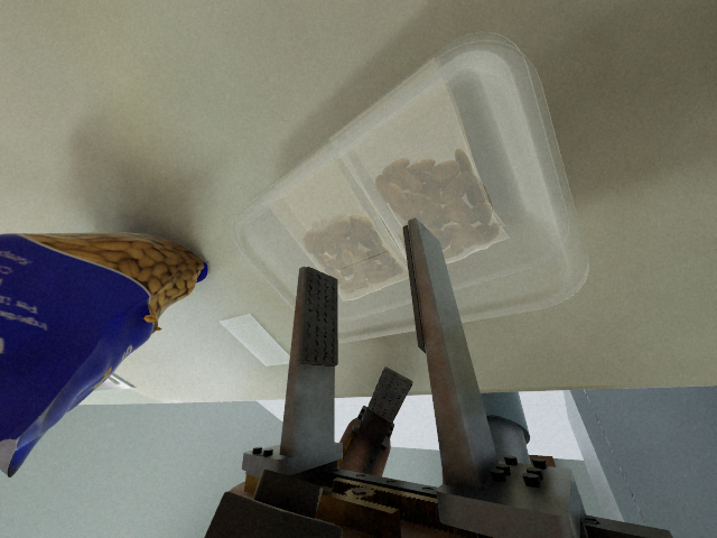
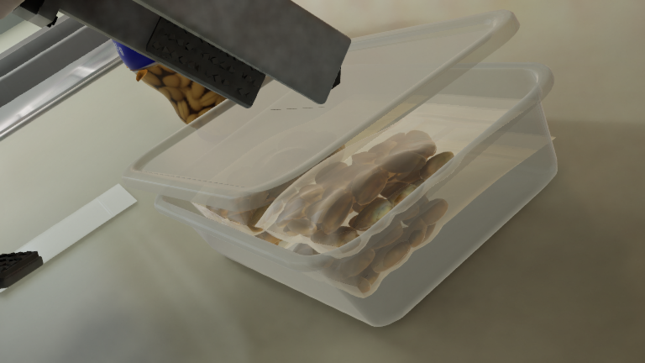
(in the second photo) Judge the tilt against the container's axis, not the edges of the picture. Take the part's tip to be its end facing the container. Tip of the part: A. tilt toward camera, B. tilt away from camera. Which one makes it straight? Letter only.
B

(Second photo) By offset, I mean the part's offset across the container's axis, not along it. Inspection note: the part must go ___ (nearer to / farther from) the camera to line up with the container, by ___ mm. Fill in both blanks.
Nearer to, 2 mm

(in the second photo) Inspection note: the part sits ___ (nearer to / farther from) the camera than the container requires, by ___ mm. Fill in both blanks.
Farther from, 2 mm

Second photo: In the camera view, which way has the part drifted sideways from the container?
To the left
